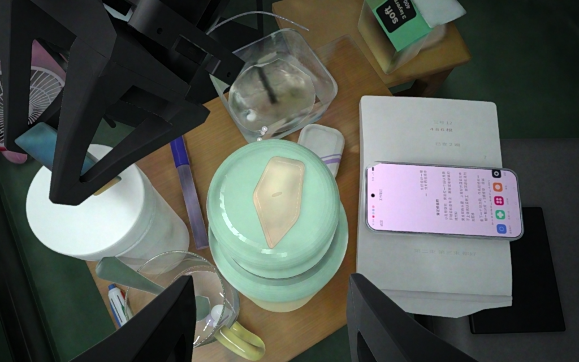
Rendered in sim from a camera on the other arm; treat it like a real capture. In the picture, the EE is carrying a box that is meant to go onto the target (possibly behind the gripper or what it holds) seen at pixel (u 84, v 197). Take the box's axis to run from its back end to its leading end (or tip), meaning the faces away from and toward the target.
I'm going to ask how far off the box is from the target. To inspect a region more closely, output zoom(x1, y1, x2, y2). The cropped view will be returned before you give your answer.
zoom(0, 30, 290, 320)
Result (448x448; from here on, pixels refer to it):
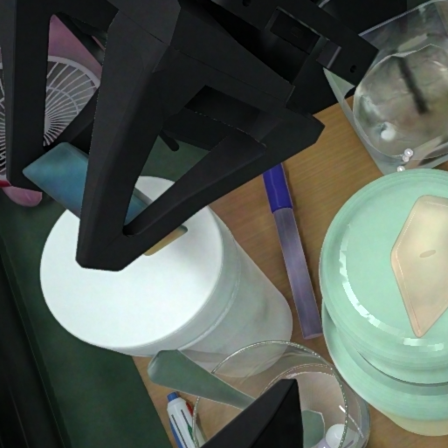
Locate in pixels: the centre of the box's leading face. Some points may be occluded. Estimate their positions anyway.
(130, 213)
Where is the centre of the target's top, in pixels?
(131, 258)
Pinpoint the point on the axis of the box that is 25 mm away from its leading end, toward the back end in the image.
(84, 189)
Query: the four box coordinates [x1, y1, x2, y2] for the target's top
[40, 175, 220, 347]
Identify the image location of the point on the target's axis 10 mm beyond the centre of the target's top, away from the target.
(120, 251)
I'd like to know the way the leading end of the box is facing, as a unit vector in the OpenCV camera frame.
[0.13, 0.27, 0.95]
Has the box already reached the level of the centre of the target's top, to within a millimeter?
no
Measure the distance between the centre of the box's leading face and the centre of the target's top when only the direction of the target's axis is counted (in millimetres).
33.3 mm
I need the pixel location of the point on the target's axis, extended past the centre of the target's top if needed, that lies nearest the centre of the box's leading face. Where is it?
(92, 234)
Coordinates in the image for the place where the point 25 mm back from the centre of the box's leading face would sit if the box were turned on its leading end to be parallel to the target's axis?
(97, 188)
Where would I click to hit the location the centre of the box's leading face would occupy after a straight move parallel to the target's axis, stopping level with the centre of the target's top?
(164, 239)
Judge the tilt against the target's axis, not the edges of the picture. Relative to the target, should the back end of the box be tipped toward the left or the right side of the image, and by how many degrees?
Toward the right side, 9 degrees
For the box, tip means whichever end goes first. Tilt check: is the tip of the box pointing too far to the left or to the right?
right
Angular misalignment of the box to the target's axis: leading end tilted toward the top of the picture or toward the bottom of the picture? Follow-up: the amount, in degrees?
up, 1°
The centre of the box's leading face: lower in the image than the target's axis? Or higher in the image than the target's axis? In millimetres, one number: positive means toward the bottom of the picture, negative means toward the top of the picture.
-7.8
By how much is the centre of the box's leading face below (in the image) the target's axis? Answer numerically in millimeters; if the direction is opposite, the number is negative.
-7.8
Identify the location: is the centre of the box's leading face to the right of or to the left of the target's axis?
right
